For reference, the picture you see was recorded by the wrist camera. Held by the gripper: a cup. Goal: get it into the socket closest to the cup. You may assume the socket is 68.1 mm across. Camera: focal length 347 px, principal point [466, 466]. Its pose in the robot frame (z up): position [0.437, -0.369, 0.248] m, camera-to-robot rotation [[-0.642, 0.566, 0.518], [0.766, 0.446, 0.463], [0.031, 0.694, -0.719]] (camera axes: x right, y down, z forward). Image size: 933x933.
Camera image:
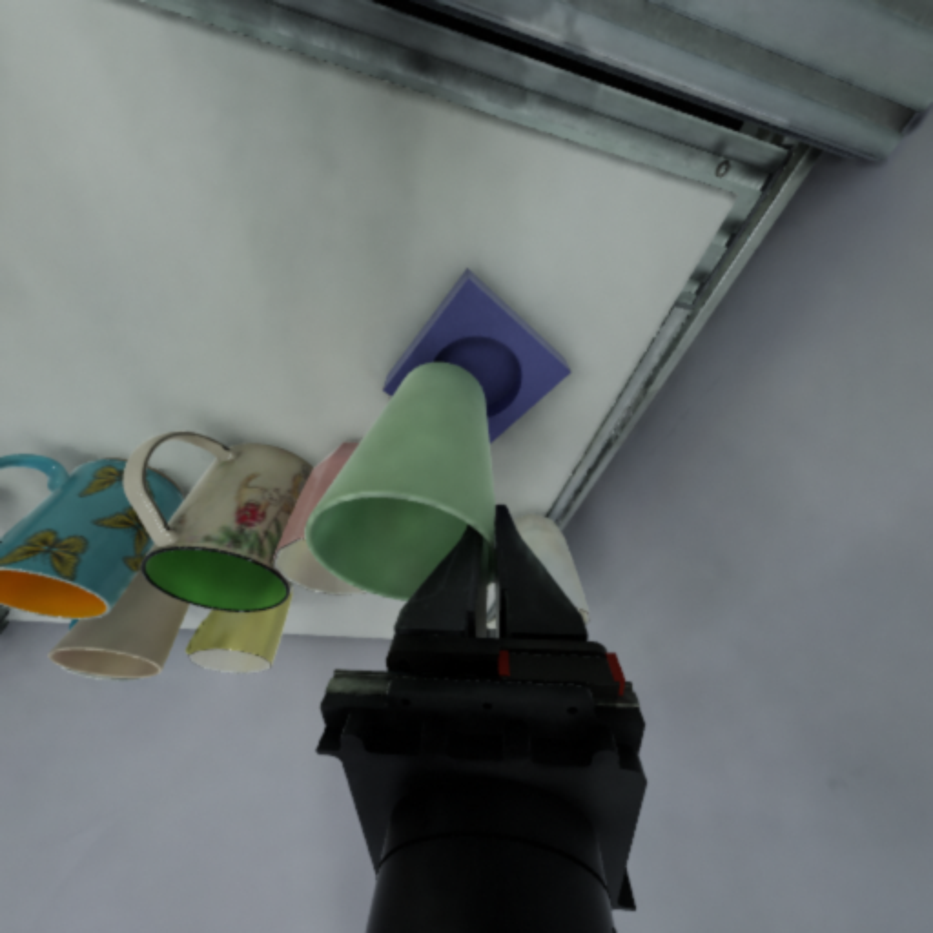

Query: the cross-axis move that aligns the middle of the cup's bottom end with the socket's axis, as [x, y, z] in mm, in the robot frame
[-20.6, 13.5, 0.0]
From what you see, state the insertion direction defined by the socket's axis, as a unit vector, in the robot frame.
[0.00, 0.00, -1.00]
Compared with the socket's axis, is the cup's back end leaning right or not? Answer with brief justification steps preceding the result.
Leading end at [443, 400]
50 mm back along its center line: [431, 445]
If it were straight, that would be at [441, 445]
The difference has a component of 10.5 px left
At about 1.63 px/mm, that's 10.5 / 1.63 = 6.4 mm
Its back end leans asin(6.4 / 50) = 7° that way, so its leading end points right
Final answer: No
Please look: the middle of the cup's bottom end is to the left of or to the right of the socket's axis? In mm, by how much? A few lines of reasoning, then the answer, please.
Leading end at [443, 400], socket at [475, 381]
Gap along the axis ≈ 12.1 mm
Pushed straight in, it lands at [443, 390]
Its miss has a component of 32.1 px left
Scale that way ≈ 1.36 px/mm
Offset = 32.1 / 1.36 = 23.6 mm
Final answer: 23.6 mm left
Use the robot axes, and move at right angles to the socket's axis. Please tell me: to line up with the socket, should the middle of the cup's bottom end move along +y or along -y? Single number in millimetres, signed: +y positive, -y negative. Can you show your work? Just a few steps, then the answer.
Move right ≈ 23.6 mm, along [-0.65, 0.76, 0.00]
Move to the far side ≈ -6.8 mm, along [0.76, 0.65, 0.00]
y: 23.6 × 0.76 + -6.8 × 0.65 = 13.5 mm
Final answer: +13.5
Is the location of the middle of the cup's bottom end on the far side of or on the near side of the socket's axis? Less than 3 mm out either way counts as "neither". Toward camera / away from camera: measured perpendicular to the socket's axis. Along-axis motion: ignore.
Far side
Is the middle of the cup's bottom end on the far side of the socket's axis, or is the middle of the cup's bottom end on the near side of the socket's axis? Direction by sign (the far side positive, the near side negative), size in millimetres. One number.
+6.8
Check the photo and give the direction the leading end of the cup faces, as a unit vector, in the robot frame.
[-0.08, 0.10, -0.99]
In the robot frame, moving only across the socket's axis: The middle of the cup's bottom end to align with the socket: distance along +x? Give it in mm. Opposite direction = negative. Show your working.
Move right ≈ 23.6 mm, along [-0.65, 0.76, 0.00]
Move to the far side ≈ -6.8 mm, along [0.76, 0.65, 0.00]
x: 23.6 × -0.65 + -6.8 × 0.76 = -20.5 mm
Final answer: -20.5
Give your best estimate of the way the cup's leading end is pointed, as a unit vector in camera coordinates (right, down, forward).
[0.10, -0.69, 0.72]
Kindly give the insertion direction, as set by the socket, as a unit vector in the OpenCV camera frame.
[-0.03, -0.69, 0.72]
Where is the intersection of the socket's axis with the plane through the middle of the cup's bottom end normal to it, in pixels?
[476, 390]
